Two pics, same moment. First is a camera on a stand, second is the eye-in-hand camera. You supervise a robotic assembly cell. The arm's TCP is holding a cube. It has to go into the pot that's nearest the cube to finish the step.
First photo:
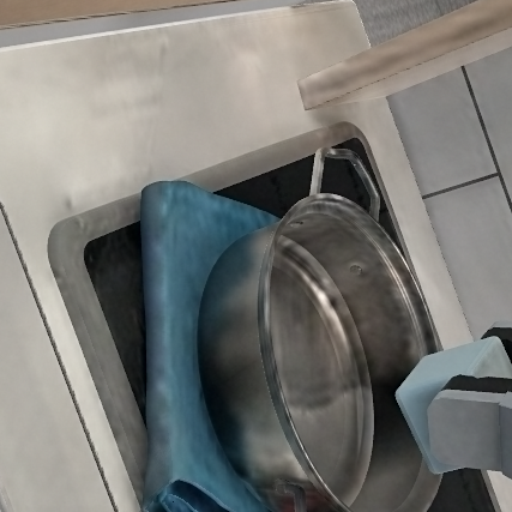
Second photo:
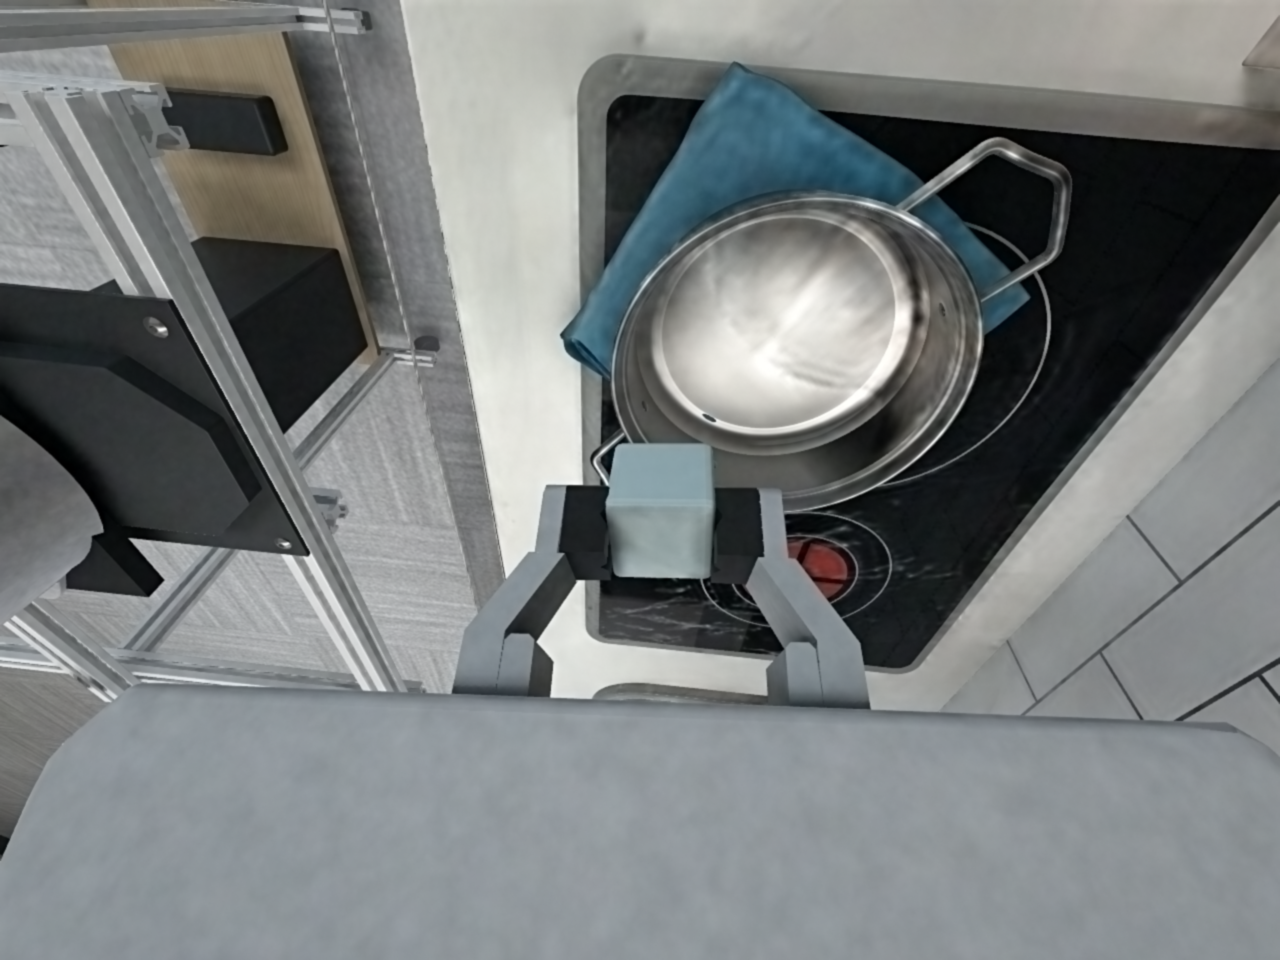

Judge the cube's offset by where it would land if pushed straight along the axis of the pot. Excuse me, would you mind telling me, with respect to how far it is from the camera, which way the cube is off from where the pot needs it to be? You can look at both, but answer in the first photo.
Too near the camera
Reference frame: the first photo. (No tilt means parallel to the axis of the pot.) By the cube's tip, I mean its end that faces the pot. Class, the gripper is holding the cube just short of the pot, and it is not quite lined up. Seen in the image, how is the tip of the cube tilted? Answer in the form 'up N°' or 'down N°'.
down 2.2°
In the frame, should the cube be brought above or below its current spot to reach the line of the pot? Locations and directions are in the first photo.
Above
